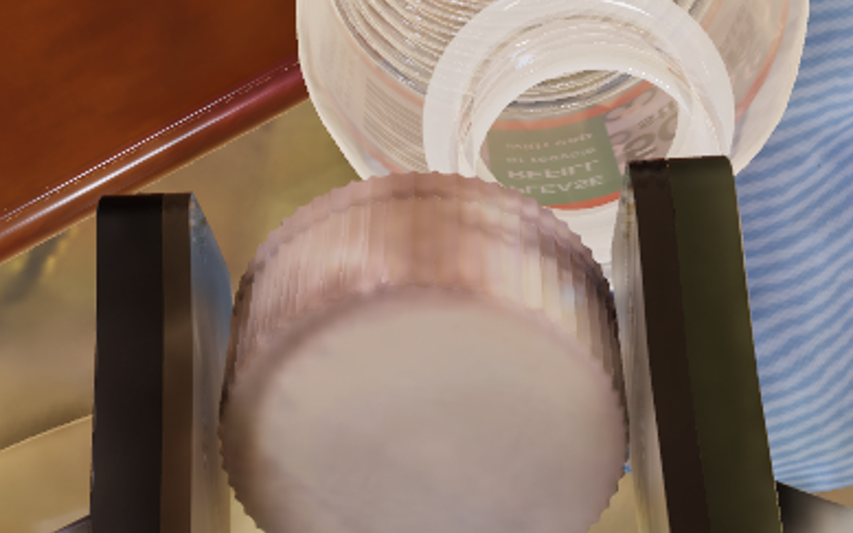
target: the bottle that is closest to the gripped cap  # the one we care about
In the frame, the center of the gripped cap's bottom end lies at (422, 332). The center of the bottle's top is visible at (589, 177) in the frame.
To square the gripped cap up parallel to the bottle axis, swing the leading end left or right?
left

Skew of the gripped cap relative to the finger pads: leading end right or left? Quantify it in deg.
right, 1 degree

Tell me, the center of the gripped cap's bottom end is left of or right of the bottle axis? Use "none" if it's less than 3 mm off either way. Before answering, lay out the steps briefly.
Leading end at (422, 332), bottle at (589, 177)
Gap along the axis ≈ 31.1 mm
Pushed straight on, it lands at (421, 185)
Its miss has a component of 167.9 px left
Scale that way ≈ 10.43 px/mm
Offset = 167.9 / 10.43 = 16.1 mm
So: left

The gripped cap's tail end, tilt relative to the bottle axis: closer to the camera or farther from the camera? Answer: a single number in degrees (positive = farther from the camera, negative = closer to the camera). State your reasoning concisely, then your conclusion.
If it were straight, the gripped cap would be seen about 27° from end-on
It's seen about 35° from end-on
Its tail end leans 35 - 27 = 8° farther from the camera, so its leading end points closer to the camera
So: 8
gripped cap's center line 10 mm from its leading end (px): (422, 410)
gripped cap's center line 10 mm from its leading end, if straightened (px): (423, 394)
